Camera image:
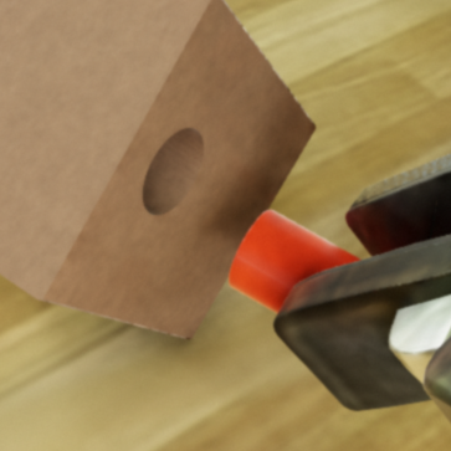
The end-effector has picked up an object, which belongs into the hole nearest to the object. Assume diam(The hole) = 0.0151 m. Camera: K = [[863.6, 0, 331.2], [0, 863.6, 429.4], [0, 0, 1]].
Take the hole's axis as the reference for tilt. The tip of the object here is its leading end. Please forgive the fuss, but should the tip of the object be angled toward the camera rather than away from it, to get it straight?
No
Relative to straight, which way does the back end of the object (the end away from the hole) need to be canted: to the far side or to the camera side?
Camera side
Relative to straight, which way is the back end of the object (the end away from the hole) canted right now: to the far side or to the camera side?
Far side
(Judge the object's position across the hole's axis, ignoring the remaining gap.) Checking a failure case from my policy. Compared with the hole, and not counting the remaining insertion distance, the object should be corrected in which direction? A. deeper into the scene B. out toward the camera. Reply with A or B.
B
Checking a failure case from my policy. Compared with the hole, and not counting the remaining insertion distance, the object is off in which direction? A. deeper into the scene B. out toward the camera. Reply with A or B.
A
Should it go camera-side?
Yes.
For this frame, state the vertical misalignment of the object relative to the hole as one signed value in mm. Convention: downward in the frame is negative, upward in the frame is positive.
-3.9 mm
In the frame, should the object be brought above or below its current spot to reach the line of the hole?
Above
